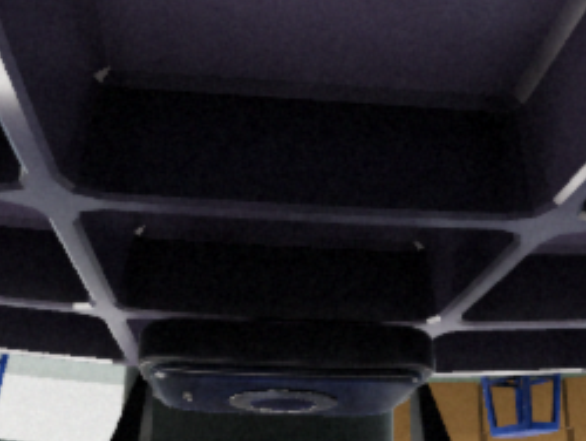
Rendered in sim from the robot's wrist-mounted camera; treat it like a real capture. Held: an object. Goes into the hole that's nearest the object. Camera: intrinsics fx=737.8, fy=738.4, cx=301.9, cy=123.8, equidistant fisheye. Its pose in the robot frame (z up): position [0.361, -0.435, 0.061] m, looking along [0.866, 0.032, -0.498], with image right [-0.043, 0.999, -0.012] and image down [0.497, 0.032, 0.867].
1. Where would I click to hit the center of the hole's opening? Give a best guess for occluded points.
(288, 282)
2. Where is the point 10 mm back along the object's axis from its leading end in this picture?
(282, 401)
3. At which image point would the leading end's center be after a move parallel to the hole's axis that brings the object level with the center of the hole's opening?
(284, 301)
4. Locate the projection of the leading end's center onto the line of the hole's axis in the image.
(287, 334)
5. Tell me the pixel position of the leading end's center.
(283, 349)
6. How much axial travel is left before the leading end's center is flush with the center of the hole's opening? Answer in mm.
9.5 mm
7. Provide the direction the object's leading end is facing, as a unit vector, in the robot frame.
[0.06, -0.01, -1.00]
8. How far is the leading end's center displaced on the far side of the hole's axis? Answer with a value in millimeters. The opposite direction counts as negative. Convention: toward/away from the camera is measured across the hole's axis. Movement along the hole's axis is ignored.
12.3
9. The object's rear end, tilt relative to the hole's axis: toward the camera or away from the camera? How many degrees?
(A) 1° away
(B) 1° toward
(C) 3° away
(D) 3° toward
D
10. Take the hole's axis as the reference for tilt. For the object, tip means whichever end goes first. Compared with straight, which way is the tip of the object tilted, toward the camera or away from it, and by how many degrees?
Away from the camera, 3°
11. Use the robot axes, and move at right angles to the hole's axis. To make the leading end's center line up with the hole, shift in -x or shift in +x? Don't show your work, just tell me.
-x
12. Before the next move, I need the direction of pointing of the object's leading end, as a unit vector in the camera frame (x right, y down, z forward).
[0.00, -0.84, 0.55]
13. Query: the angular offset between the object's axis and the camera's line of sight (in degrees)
74°
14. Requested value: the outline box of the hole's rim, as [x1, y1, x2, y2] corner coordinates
[67, 207, 531, 325]
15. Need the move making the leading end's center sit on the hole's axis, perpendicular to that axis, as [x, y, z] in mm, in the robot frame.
[-12.3, 0.5, 0.0]
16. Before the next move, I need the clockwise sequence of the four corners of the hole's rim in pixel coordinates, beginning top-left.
(67, 207), (531, 230), (433, 325), (116, 311)
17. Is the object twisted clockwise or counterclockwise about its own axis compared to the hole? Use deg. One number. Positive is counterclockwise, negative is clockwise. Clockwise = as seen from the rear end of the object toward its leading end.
1
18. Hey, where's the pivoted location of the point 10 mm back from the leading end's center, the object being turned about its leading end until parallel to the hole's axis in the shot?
(282, 401)
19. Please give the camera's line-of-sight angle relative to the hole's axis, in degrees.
72°
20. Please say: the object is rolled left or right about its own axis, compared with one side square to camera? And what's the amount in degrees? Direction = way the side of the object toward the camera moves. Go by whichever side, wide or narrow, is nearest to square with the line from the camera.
right, 4°
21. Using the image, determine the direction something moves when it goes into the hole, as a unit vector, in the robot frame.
[0.00, 0.00, -1.00]
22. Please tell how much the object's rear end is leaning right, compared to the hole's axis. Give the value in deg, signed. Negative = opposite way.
0
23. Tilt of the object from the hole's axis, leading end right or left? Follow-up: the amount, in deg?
0°
